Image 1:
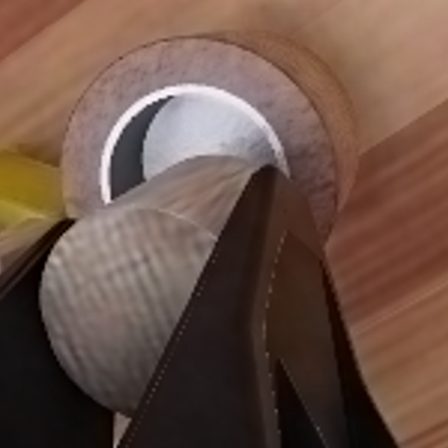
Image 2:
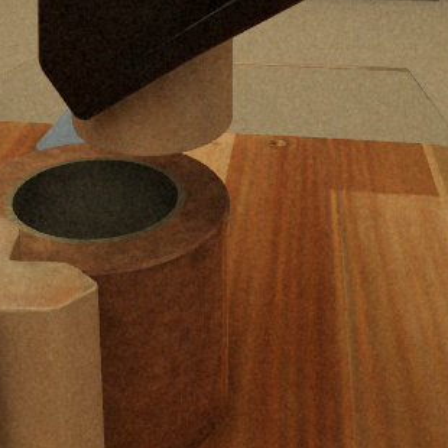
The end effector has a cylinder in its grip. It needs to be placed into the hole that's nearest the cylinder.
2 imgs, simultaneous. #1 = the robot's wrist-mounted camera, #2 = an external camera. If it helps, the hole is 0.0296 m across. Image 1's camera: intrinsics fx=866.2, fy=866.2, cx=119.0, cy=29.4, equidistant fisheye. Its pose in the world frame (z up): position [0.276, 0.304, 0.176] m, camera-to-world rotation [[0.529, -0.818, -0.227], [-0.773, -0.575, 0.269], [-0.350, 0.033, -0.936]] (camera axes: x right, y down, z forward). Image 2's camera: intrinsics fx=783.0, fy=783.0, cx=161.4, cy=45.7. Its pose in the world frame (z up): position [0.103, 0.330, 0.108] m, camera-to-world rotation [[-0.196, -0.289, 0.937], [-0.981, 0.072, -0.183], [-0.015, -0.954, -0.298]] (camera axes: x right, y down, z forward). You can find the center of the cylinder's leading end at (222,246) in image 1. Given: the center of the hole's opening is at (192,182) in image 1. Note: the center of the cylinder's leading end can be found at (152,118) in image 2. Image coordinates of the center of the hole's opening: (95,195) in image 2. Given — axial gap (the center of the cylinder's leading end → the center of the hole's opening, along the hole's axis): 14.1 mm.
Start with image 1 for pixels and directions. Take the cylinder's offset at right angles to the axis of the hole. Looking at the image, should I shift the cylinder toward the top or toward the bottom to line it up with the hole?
Shift it toward the top of the image.

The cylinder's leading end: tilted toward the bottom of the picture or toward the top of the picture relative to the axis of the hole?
up

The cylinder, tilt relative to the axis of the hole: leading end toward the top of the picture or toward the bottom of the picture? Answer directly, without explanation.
up

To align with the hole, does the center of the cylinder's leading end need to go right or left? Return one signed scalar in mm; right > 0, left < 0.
-8.7

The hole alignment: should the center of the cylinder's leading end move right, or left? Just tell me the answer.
left

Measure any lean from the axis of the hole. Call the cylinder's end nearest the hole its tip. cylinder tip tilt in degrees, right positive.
3.6

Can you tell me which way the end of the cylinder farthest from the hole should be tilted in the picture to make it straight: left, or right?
Right

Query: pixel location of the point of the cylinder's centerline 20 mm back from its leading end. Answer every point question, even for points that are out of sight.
(174,292)

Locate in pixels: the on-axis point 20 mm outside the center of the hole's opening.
(154,210)

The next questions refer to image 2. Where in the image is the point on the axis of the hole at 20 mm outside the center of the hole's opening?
(91,91)

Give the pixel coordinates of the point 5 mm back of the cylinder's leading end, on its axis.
(151,92)

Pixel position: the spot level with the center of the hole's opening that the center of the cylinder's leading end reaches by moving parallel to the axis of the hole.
(154,189)

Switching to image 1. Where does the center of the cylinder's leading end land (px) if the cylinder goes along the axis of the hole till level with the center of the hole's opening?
(242,222)

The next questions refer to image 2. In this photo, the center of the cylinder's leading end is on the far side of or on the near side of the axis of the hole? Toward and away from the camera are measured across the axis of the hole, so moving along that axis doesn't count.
far side

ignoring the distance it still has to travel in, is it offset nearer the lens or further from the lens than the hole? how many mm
further from the lens, 1.2 mm

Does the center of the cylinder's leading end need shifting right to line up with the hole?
no

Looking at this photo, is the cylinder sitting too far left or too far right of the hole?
It's sitting too far right.
